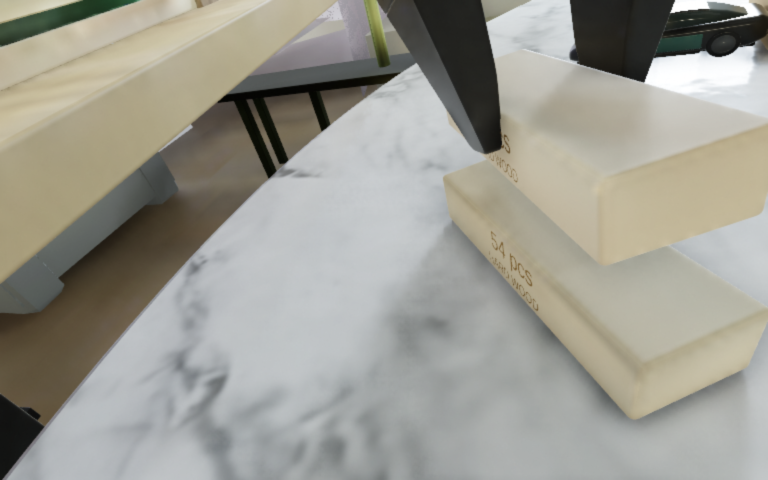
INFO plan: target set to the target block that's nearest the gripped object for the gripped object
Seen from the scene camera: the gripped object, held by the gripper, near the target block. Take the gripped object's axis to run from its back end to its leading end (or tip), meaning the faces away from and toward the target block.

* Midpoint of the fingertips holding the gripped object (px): (548, 131)
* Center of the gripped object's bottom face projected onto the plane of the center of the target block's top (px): (553, 202)
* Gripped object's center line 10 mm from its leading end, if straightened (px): (552, 112)
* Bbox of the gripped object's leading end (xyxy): [448, 98, 766, 270]
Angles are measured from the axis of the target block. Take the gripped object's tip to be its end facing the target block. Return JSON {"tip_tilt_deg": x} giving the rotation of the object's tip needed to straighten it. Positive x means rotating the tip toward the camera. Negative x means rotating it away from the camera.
{"tip_tilt_deg": -3}
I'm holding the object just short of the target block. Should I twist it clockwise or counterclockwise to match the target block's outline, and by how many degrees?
Counterclockwise, 7 degrees.
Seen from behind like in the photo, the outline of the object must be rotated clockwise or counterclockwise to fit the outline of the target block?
counterclockwise
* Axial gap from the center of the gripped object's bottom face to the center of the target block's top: 12 mm
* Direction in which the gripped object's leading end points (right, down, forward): [0.27, 0.80, 0.53]
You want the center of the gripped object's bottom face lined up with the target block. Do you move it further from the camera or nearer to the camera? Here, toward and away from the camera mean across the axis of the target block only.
Nearer
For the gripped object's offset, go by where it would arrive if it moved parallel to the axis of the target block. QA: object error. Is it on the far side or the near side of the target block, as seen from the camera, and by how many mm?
Far side, 7 mm
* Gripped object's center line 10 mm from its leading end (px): (550, 111)
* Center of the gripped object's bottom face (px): (552, 155)
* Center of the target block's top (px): (558, 220)
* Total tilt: 4°
